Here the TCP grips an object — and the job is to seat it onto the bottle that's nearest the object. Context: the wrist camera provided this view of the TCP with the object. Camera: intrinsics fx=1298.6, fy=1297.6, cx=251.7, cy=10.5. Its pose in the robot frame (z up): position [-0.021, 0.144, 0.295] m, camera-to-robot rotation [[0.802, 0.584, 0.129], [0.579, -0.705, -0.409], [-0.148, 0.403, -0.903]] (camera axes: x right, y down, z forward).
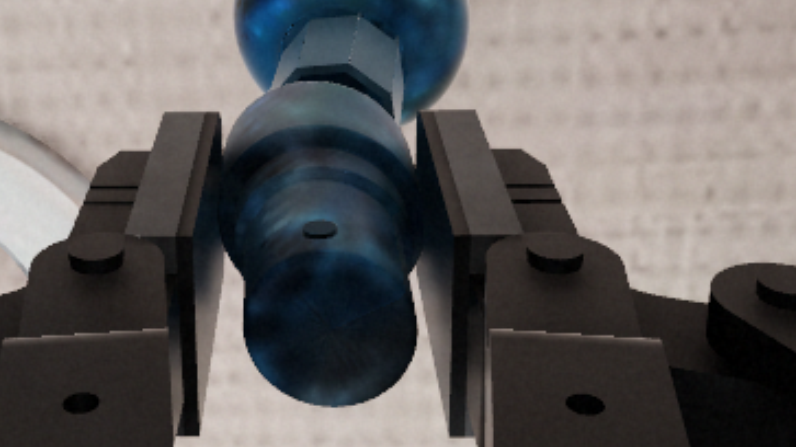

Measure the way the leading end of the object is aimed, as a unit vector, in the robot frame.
[0.00, -0.18, -0.98]
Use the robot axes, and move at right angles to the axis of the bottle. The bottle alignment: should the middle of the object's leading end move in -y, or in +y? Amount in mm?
-y, 1 mm
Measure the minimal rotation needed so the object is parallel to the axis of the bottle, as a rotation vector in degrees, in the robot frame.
[10, 0, 0]
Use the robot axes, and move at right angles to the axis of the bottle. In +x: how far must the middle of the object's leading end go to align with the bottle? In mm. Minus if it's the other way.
1
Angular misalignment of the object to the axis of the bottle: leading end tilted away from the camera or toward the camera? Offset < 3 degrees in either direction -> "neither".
Away
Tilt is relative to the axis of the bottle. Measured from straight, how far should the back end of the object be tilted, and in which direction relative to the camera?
9°, away from the camera
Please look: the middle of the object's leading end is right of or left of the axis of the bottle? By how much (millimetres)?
Left, 1 mm
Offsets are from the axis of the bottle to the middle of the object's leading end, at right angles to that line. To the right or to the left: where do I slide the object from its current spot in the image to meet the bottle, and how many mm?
To the right, 1 mm
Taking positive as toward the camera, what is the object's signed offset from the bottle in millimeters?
+2 mm
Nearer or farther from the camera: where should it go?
farther
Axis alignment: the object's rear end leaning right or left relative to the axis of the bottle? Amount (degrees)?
Right, 5 degrees
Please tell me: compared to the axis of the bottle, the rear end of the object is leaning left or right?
Right
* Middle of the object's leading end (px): (317, 167)
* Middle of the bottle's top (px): (331, 123)
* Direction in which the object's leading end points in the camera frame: [0.04, -0.27, 0.96]
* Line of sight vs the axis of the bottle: 29 degrees
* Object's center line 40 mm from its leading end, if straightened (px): (277, 369)
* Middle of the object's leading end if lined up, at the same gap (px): (320, 179)
